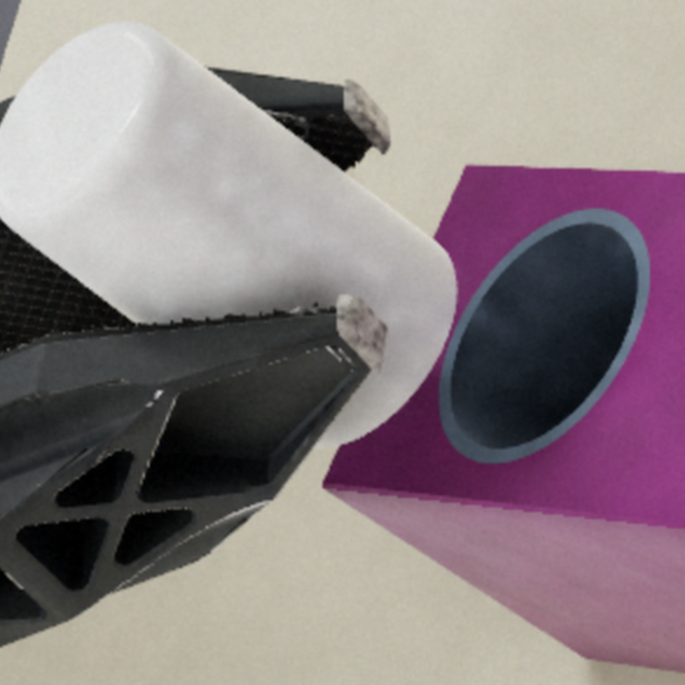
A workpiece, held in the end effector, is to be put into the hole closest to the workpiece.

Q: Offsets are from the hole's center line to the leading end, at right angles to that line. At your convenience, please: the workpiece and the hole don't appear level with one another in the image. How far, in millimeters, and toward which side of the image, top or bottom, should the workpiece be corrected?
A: Toward the top, 10.4 mm

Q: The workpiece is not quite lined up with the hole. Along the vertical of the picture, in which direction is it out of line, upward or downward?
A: Downward

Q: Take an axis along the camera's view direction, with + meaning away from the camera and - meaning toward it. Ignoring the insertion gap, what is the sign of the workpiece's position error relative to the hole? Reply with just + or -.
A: +

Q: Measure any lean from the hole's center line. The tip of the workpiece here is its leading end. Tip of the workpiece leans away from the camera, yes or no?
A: Yes

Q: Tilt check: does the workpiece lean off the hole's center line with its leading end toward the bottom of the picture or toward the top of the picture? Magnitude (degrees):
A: down, 2.6°

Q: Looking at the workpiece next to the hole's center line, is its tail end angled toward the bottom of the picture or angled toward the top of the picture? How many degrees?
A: up, 2.6°

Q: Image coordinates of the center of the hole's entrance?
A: (542, 335)

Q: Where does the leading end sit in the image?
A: (365, 342)

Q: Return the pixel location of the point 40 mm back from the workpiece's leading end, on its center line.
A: (85, 130)

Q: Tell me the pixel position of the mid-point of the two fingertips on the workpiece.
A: (363, 211)

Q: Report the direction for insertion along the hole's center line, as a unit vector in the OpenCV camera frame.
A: [0.70, 0.49, 0.52]

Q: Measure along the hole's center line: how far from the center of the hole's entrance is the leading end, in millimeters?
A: 16.4 mm

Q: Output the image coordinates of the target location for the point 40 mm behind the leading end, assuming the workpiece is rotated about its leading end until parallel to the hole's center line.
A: (69, 143)

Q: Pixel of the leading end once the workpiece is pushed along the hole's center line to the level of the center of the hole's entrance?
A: (480, 420)

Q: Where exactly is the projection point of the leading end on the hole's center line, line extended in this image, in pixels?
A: (428, 256)
